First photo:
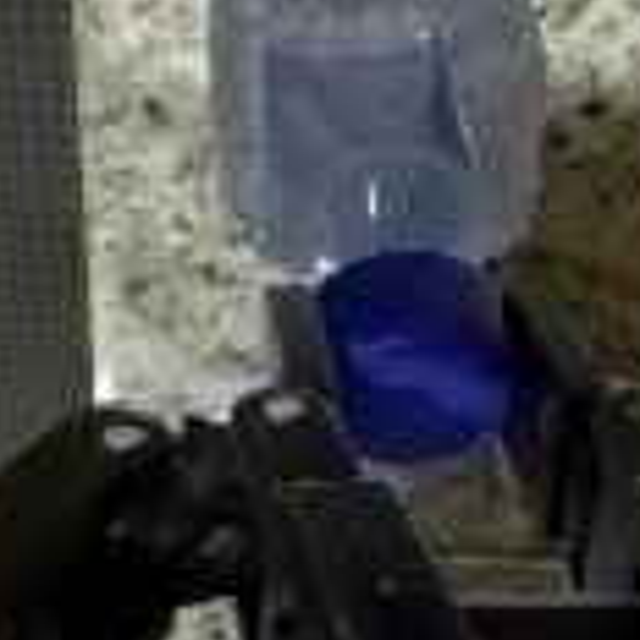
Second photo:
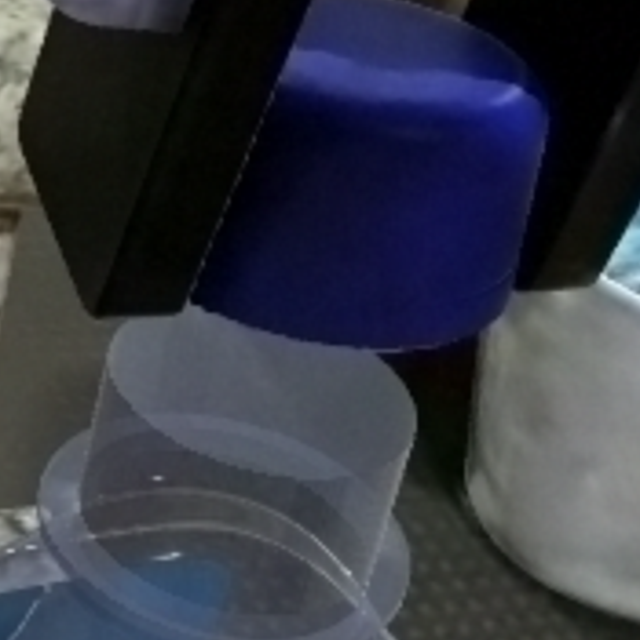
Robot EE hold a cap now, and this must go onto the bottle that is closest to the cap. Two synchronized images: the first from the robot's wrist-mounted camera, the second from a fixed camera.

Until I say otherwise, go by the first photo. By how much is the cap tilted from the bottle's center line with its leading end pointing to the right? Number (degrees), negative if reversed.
-1.0
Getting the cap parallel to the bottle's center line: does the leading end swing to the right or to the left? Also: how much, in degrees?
1.0° right
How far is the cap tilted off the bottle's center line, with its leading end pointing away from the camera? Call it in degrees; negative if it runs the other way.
-3.9
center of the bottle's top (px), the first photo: (404, 277)
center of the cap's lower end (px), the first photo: (398, 324)
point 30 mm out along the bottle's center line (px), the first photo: (424, 401)
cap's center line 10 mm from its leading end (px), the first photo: (406, 369)
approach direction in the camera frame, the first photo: [-0.01, -0.65, 0.76]
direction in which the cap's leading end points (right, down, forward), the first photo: [-0.04, -0.69, 0.72]
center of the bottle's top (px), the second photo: (264, 383)
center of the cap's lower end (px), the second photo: (317, 256)
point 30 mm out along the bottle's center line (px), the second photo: (354, 53)
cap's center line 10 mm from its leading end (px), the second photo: (340, 142)
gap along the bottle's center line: 11.8 mm
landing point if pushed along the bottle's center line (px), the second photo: (283, 378)
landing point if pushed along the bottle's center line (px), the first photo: (392, 279)
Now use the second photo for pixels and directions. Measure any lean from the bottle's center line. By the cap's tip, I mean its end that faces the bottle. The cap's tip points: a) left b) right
b
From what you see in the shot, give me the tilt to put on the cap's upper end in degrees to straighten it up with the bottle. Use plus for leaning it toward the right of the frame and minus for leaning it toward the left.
3.5°
